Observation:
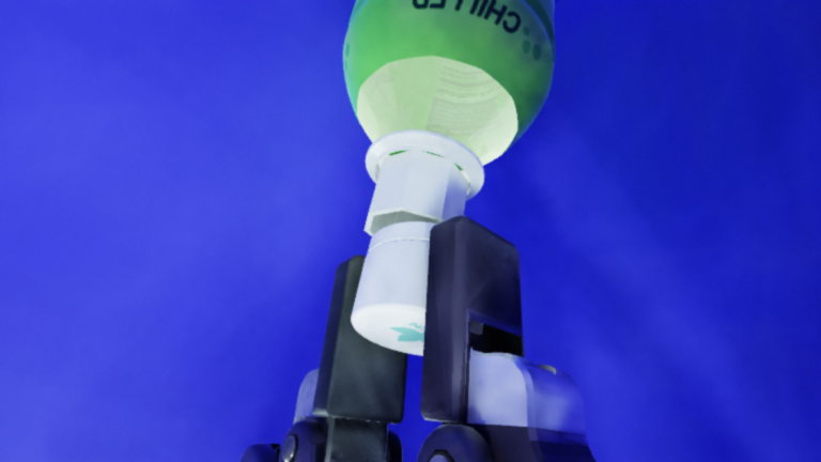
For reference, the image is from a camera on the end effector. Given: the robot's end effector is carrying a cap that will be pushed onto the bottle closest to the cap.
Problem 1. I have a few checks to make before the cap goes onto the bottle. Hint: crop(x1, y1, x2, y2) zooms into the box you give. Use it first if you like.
crop(310, 140, 570, 400)
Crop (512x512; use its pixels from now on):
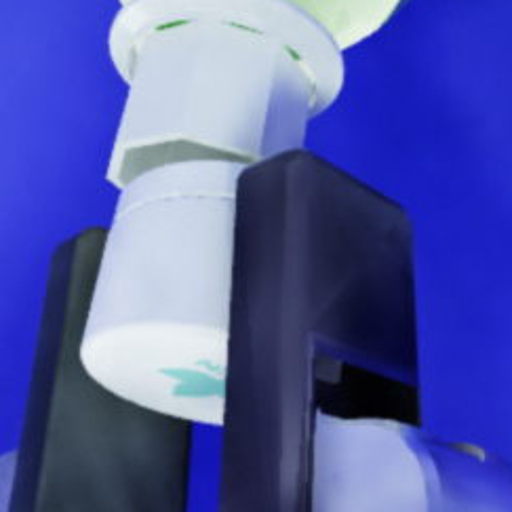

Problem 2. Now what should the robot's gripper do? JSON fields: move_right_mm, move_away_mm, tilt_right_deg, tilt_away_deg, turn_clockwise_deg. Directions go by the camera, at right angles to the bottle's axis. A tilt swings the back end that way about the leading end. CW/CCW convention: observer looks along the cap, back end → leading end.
{"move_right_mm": -5.6, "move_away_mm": -1.3, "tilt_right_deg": -1, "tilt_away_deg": 5, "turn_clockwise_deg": 0}
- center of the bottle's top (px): (198, 185)
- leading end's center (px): (235, 227)
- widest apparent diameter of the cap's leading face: 239 px
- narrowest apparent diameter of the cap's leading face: 119 px
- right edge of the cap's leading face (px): (352, 249)
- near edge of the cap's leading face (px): (251, 160)
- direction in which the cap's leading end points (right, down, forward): [0.17, -0.82, 0.54]
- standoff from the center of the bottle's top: 4.1 mm
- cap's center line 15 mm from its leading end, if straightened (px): (214, 341)
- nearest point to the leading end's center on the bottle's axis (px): (192, 213)
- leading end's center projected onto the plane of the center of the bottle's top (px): (240, 198)
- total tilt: 5 deg
